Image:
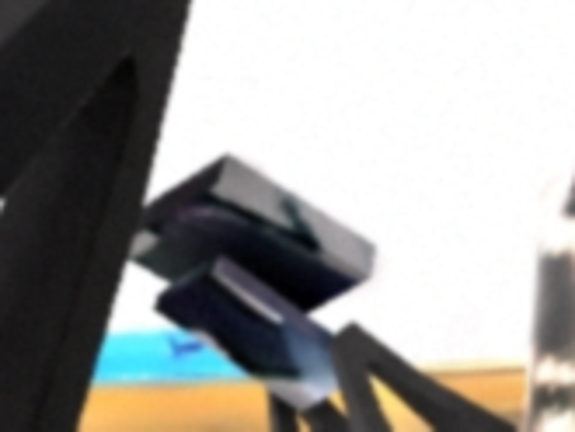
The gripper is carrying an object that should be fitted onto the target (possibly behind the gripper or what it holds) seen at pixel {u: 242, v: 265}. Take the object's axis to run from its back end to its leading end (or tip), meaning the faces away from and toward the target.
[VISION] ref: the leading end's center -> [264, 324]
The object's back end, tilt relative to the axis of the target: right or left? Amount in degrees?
4.5 degrees left

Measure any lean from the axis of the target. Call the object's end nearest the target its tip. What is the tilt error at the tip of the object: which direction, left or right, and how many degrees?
Right, 4.5°

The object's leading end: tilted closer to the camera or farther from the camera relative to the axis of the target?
farther

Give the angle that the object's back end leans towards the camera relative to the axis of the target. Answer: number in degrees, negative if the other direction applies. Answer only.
3.5

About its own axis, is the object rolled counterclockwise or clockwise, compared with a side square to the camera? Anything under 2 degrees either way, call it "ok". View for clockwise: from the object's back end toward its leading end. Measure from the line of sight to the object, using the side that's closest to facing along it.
clockwise

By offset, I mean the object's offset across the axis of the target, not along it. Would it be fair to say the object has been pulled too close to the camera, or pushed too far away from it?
pushed

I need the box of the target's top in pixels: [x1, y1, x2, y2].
[112, 180, 370, 344]

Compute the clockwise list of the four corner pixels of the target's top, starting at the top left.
[112, 251], [212, 180], [370, 279], [269, 344]

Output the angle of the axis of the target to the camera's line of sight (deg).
55.7

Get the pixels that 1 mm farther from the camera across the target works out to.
1.7

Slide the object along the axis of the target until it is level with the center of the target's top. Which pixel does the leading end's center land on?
[274, 283]
